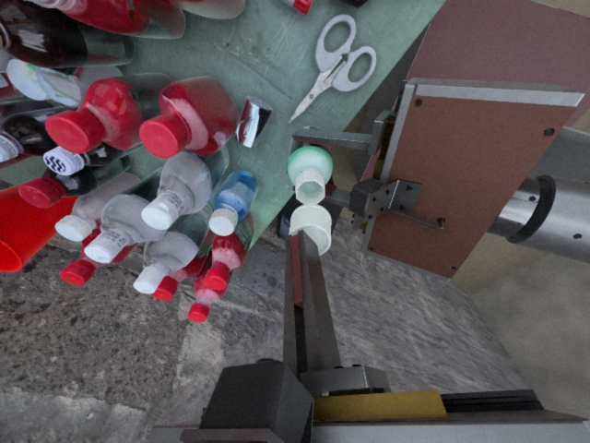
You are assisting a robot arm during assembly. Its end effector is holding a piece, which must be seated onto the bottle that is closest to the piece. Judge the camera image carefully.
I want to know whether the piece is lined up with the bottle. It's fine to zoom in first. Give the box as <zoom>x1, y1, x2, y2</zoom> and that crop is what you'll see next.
<zoom>240, 150, 340, 250</zoom>
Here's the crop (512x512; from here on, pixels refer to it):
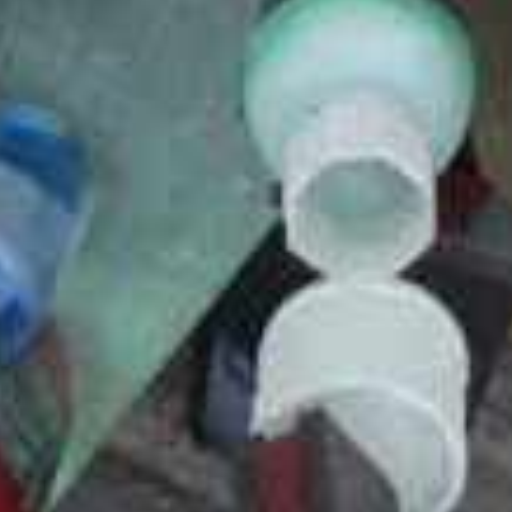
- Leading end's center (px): (363, 358)
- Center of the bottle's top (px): (359, 217)
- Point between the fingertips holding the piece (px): (319, 471)
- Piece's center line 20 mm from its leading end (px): (357, 441)
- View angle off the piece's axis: 35°
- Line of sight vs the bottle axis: 31°
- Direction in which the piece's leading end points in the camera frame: [0.10, -0.57, 0.82]
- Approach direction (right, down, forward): [0.05, -0.62, 0.78]
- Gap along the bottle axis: 2.25 cm
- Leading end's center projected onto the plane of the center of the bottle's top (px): (361, 275)
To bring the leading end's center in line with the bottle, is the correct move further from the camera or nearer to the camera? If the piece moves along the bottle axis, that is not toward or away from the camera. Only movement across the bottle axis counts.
Nearer
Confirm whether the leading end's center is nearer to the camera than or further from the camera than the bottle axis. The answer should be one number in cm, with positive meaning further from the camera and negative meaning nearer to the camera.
1.11
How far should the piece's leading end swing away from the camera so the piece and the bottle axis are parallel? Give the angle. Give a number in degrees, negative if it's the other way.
-4
